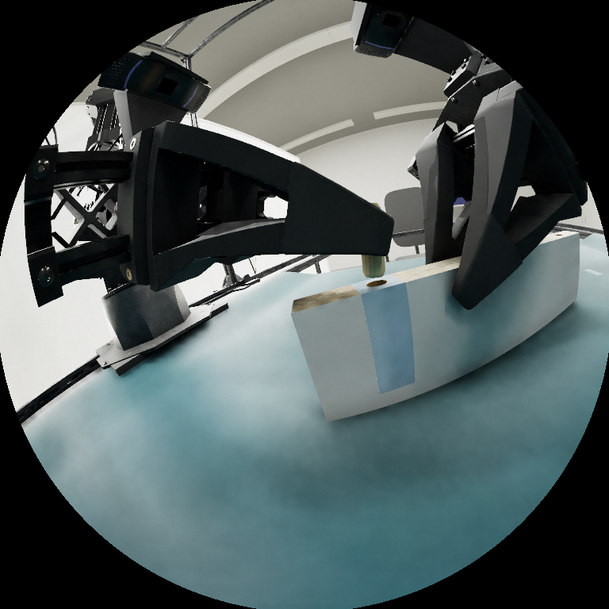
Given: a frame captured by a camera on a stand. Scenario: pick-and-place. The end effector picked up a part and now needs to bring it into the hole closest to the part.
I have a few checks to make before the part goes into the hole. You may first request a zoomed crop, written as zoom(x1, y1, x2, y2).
zoom(320, 220, 420, 320)
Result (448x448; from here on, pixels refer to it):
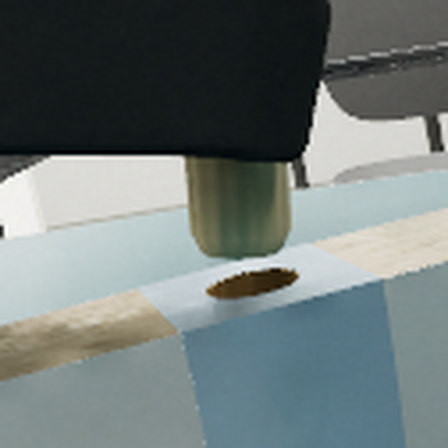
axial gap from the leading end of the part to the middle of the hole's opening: 4 mm
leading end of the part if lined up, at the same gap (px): (244, 238)
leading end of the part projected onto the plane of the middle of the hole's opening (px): (250, 296)
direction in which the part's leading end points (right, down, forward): [0.13, 0.93, 0.34]
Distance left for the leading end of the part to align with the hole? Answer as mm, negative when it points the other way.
0
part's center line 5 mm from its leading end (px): (238, 187)
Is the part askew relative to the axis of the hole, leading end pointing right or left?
left
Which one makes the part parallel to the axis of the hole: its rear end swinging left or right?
left
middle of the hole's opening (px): (252, 283)
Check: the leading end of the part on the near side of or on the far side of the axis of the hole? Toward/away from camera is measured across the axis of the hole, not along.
near side
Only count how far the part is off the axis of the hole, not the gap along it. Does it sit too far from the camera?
No.
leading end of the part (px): (241, 250)
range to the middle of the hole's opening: 8.0 cm
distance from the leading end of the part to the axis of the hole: 4 mm
